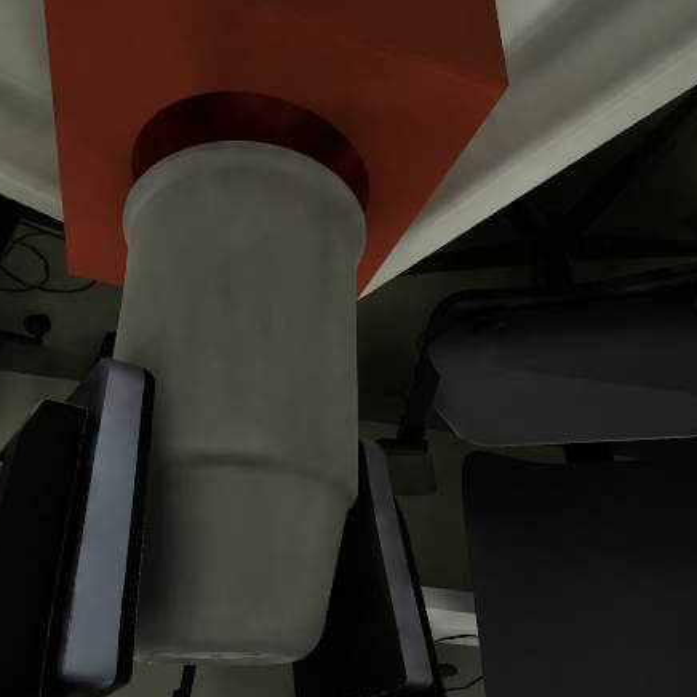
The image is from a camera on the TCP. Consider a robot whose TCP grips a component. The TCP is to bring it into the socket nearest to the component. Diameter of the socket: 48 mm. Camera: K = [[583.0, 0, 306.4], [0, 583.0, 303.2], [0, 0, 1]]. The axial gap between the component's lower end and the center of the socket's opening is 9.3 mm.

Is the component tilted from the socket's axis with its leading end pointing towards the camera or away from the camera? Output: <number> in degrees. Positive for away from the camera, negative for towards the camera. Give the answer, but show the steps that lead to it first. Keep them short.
If it were straight, the component would be seen about 52° from end-on
It's seen about 48° from end-on
Its back end leans 52 - 48 = 4° towards the camera, so its leading end points away from the camera
Answer: 4
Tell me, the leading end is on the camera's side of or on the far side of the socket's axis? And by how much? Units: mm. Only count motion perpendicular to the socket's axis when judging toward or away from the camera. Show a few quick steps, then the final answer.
Leading end at [246, 233], socket at [250, 191]
Gap along the axis ≈ 9.3 mm
Pushed straight in, it lands at [253, 198]
Its miss has a component of 7.0 px away from the camera
Scale that way ≈ 3.33 px/mm
Offset = 7.0 / 3.33 = 2.1 mm
Answer: 2.1 mm to the far side
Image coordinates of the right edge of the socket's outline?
[364, 214]
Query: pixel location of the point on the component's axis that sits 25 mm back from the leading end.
[239, 341]
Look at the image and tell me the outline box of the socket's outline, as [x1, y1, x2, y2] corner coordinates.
[131, 92, 368, 262]
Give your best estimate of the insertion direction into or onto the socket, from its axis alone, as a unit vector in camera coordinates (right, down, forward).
[0.08, -0.84, 0.54]
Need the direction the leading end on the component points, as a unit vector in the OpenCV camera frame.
[-0.01, -0.82, 0.58]
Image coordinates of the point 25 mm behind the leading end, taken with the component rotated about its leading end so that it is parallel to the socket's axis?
[227, 344]
